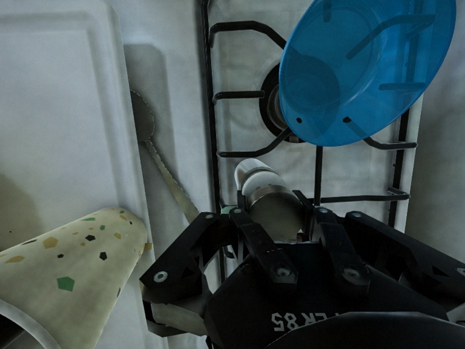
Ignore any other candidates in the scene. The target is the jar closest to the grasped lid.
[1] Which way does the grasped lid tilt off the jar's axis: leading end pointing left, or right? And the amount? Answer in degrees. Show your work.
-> Leading end at [272, 209]
10 mm back along its center line: [274, 216]
If it were straight, that would be at [275, 214]
The difference has a component of 0.3 px left
At about 1.31 px/mm, that's 0.3 / 1.31 = 0.2 mm
Its tail end leans asin(0.2 / 10) = 1° that way, so its leading end points right
Final answer: Right, 1 degree

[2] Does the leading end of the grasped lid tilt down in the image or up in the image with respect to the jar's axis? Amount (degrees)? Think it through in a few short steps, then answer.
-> Leading end at [272, 209]
10 mm back along its center line: [274, 216]
If it were straight, that would be at [275, 214]
The difference has a component of 1.5 px down in the image
At about 1.24 px/mm, that's 1.5 / 1.24 = 1.2 mm
Its tail end leans asin(1.2 / 10) = 7° that way, so its leading end points up in the image
Final answer: Up, 7 degrees

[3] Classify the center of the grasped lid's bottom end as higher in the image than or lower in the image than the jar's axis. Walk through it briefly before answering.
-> Leading end at [272, 209], jar at [265, 195]
Gap along the axis ≈ 6.5 mm
Pushed straight on, it lands at [270, 206]
Its miss has a component of 10.8 px down in the image
Scale that way ≈ 1.14 px/mm
Offset = 10.8 / 1.14 = 9.5 mm
Final answer: Lower

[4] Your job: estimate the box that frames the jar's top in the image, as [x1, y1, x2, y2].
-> [242, 173, 288, 217]

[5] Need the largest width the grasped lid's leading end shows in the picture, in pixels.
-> 54 px

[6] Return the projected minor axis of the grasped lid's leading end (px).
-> 47 px

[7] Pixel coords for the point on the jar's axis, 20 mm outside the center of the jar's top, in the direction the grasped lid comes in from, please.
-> [271, 204]

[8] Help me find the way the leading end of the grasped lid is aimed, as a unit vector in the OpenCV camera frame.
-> [-0.01, -0.32, 0.95]

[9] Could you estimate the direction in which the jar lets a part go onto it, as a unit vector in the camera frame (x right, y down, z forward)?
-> [-0.04, -0.20, 0.98]
